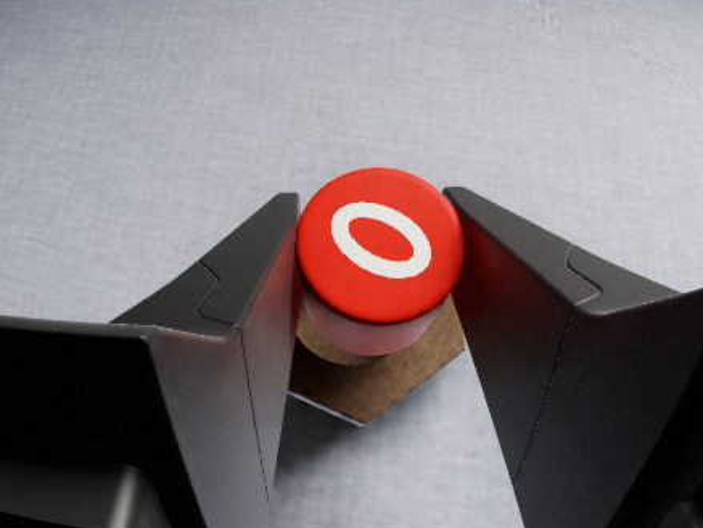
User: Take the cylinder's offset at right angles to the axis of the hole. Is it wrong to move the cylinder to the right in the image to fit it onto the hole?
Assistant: Yes
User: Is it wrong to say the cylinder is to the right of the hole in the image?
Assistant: No
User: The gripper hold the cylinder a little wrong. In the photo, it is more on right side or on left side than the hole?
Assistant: Right side
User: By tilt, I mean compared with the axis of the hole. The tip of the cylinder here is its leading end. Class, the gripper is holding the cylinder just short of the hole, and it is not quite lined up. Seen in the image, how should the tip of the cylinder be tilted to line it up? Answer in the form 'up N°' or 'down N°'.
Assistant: up 2°
